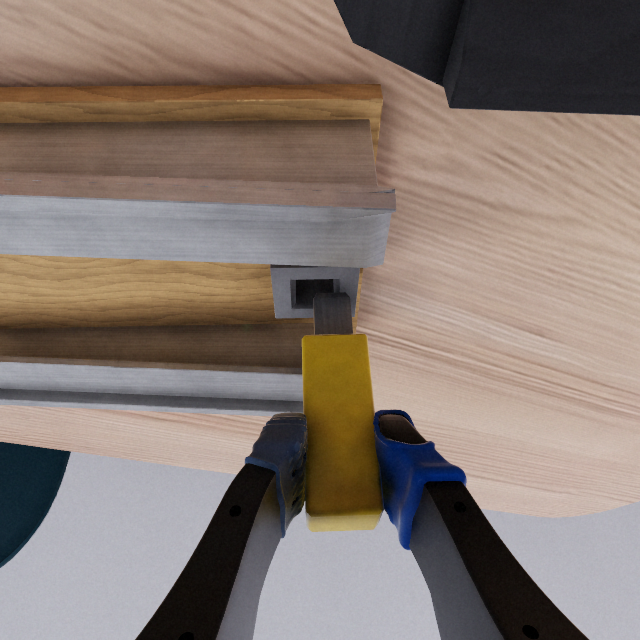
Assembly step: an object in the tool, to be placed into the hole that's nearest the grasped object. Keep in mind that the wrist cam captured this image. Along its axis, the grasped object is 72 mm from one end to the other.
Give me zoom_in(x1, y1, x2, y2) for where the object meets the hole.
zoom_in(230, 270, 400, 440)
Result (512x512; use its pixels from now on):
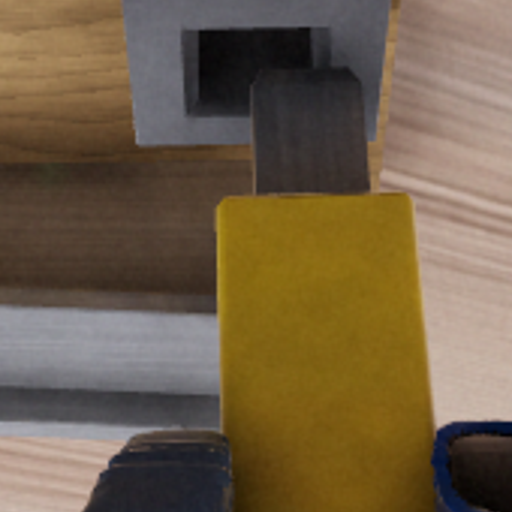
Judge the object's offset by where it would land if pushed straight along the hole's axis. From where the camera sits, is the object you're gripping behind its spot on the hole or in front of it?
Behind
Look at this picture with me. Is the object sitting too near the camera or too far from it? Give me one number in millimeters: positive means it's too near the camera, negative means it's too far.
-3.4 mm
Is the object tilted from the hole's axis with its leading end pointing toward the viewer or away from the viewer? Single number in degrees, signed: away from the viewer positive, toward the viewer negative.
-1
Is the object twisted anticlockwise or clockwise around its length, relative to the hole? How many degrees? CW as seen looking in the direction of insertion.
0 degrees
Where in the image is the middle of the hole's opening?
[256, 73]
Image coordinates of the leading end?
[304, 92]
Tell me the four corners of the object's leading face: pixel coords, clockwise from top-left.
[255, 65], [354, 62], [350, 117], [256, 120]
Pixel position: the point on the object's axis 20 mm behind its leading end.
[313, 248]
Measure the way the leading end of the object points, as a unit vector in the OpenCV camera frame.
[-0.04, -0.84, 0.54]
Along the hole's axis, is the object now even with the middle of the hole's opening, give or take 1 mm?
Yes
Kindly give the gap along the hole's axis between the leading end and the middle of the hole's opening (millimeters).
0.3
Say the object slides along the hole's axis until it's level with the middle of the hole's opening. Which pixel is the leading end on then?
[304, 90]
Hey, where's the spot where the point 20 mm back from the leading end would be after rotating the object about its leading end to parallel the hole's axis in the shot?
[311, 246]
